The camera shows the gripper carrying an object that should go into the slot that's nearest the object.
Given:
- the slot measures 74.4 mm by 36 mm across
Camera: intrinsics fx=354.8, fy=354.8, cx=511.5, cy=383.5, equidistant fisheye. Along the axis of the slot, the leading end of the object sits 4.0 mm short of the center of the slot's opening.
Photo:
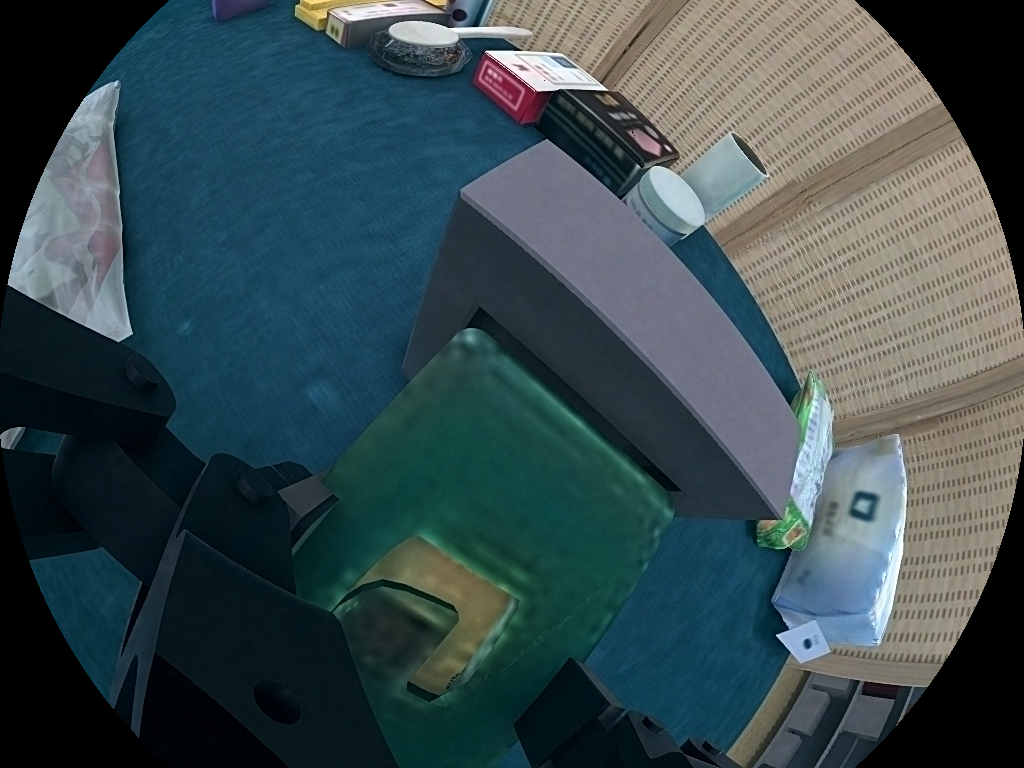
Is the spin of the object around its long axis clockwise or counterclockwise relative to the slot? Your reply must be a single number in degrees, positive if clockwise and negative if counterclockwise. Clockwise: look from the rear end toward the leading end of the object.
-0.9
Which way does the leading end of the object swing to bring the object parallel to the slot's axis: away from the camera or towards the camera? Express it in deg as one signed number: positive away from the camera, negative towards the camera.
0.3
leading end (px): (556, 431)
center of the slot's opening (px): (558, 419)
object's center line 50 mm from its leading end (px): (448, 588)
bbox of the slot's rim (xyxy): [443, 301, 682, 491]
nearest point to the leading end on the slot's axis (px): (550, 430)
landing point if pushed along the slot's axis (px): (564, 420)
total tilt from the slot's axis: 0.3 degrees
